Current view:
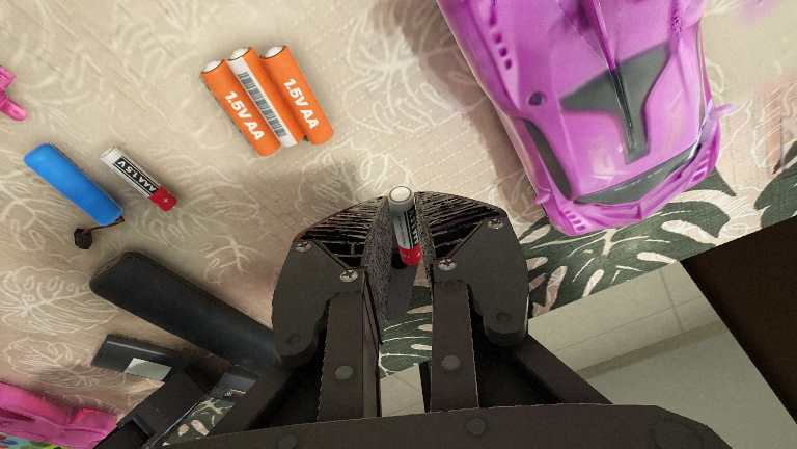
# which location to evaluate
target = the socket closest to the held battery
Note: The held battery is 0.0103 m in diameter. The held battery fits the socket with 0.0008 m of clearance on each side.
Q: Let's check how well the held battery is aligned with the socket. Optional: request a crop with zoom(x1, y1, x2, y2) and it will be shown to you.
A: zoom(340, 210, 450, 320)
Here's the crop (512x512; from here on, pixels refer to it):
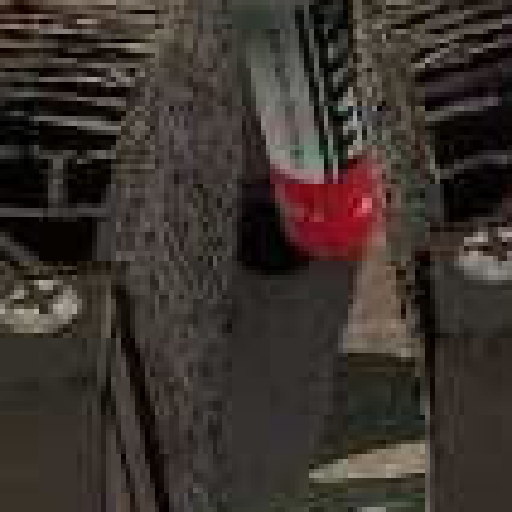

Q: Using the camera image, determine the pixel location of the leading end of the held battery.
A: (334, 222)

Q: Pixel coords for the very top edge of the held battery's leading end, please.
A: (337, 182)

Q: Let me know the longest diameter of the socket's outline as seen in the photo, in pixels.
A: 103 px

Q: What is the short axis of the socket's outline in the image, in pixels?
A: 102 px

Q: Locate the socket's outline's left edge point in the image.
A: (221, 224)

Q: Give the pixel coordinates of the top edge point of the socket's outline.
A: (273, 173)

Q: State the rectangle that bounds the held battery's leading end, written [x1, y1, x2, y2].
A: [286, 183, 383, 263]

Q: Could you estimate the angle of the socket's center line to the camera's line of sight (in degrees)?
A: 7 degrees

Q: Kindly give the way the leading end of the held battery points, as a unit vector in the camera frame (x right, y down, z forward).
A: [0.13, 0.63, 0.76]

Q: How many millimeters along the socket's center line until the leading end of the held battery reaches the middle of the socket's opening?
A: Unclear when looking along the axis: probably 12 to 36 mm. A side view would help.

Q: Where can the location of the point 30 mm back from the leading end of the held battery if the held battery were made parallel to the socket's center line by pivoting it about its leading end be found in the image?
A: (359, 181)

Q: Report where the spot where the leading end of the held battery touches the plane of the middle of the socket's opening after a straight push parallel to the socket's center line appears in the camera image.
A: (318, 249)

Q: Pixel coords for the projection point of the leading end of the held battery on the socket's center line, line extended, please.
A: (283, 195)

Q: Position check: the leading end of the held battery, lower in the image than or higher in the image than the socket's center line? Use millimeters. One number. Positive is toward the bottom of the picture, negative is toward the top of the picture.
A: 2.8

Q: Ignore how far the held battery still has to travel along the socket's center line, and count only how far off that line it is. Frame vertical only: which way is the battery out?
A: Toward the bottom

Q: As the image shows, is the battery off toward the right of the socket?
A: Yes

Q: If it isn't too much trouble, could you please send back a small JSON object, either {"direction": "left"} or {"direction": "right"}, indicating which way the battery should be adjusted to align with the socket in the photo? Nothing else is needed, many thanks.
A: {"direction": "left"}

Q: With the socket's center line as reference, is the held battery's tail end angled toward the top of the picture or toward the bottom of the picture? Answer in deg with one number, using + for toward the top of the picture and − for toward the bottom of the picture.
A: 28

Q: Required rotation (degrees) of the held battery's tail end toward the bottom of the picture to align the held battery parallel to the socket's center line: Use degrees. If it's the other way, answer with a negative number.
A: 28

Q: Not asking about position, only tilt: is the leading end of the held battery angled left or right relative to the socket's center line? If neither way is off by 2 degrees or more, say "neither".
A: right
